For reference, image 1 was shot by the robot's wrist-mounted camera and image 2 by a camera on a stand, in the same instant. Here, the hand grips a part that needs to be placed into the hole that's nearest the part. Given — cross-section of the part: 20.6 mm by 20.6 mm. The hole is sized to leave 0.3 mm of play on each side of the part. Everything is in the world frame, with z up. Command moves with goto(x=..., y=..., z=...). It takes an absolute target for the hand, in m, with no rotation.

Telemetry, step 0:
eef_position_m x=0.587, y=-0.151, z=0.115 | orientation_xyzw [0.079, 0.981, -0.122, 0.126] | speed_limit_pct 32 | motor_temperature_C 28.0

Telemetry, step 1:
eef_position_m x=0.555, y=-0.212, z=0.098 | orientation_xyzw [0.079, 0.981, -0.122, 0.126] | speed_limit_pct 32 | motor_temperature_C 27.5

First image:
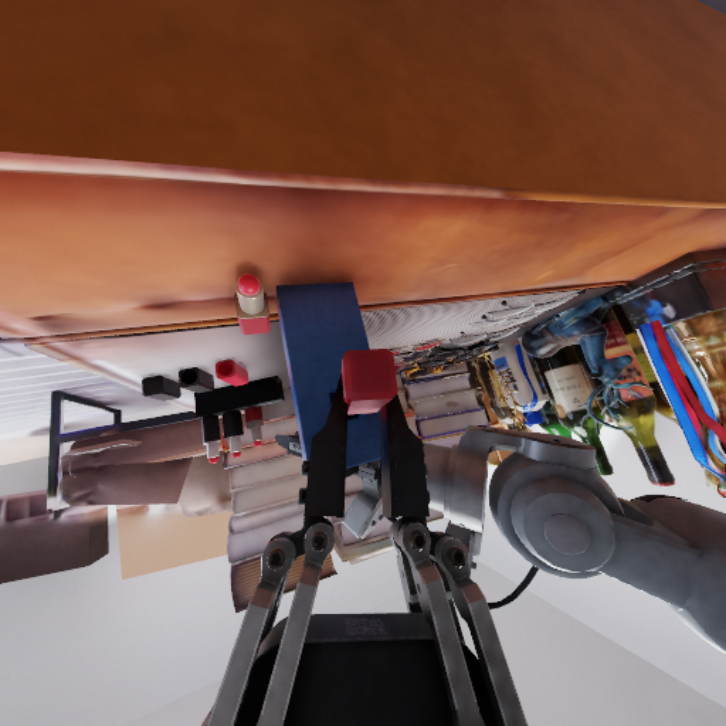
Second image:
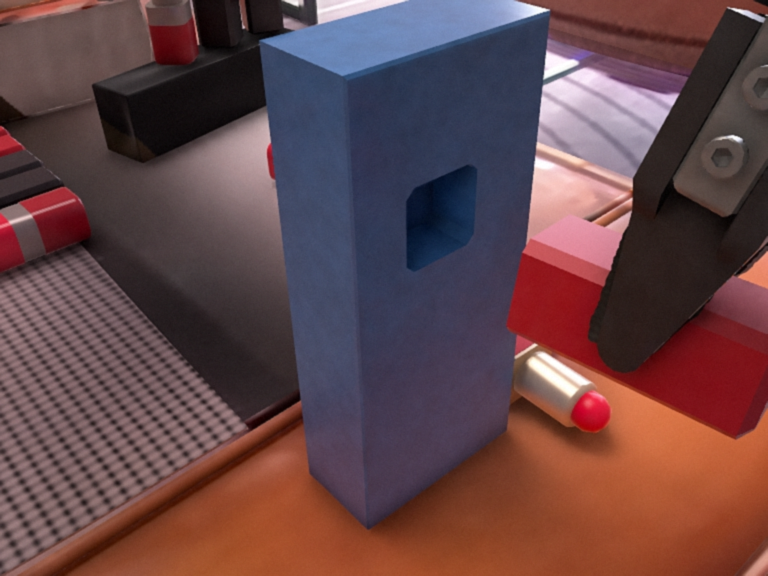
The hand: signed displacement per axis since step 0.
x=-0.032, y=-0.061, z=-0.017
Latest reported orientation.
[0.079, 0.981, -0.122, 0.126]
